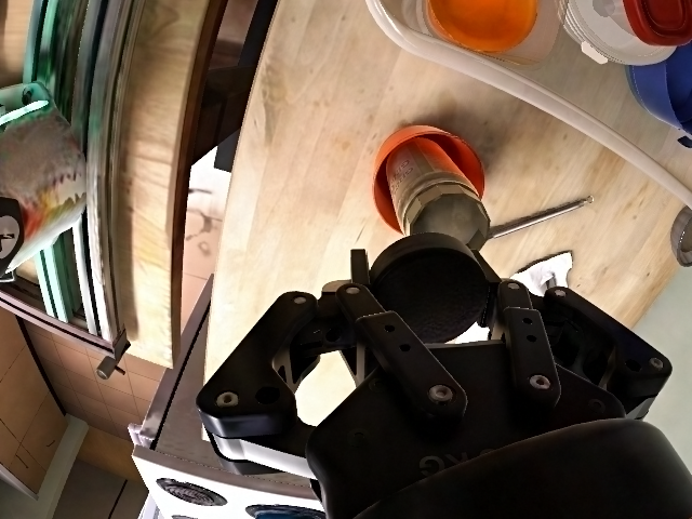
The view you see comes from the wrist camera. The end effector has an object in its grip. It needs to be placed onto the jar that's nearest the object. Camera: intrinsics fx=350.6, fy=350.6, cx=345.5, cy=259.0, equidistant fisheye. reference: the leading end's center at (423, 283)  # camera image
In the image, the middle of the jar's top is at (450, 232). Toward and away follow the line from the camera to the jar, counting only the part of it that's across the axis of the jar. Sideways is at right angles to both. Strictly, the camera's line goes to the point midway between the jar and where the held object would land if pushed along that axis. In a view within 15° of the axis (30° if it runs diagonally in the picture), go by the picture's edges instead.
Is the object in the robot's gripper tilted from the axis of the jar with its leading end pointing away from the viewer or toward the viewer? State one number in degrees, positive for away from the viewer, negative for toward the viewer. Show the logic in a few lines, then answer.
If it were straight, the object would be seen about 39° from end-on
It's seen about 35° from end-on
Its back end leans 39 - 35 = 4° toward the viewer, so its leading end points away from the viewer
Final answer: 4

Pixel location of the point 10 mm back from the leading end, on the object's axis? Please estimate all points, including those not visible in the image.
(427, 296)

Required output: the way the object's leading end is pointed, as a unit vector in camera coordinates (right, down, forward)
[0.00, -0.48, 0.88]

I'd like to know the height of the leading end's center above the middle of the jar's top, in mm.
31.7

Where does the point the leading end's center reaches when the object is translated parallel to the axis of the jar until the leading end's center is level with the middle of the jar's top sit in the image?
(411, 245)
